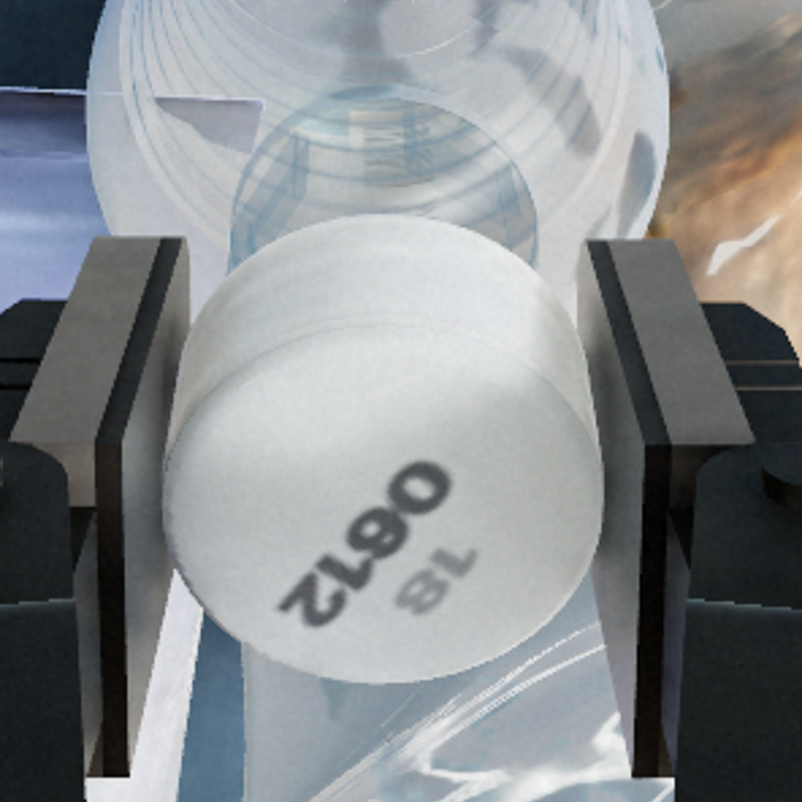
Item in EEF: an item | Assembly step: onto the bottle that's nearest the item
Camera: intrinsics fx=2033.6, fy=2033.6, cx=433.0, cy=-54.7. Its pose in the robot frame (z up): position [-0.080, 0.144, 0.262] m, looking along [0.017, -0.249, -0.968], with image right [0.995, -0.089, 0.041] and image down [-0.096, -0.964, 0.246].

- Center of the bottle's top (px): (386,307)
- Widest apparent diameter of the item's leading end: 405 px
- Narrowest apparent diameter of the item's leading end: 337 px
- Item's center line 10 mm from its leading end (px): (383,465)
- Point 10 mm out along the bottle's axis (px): (389,365)
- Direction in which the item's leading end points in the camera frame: [-0.02, -0.40, 0.92]
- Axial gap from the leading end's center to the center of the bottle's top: 0.6 cm
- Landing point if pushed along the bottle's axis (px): (381,348)
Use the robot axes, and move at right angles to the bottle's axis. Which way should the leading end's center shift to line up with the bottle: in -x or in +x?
+x
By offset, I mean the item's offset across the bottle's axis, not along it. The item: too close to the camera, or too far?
Too far
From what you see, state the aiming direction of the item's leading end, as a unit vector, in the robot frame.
[0.03, 0.15, -0.99]
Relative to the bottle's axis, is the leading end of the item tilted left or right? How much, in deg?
1° right
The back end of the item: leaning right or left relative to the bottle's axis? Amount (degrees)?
1° left
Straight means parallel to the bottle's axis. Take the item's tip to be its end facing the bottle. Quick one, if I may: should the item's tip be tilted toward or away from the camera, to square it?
Away
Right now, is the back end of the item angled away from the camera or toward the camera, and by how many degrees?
Away from the camera, 9 degrees
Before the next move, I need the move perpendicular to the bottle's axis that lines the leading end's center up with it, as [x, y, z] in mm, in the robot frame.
[0.7, 3.4, 0.0]
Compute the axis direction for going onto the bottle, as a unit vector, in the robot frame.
[0.00, 0.00, -1.00]
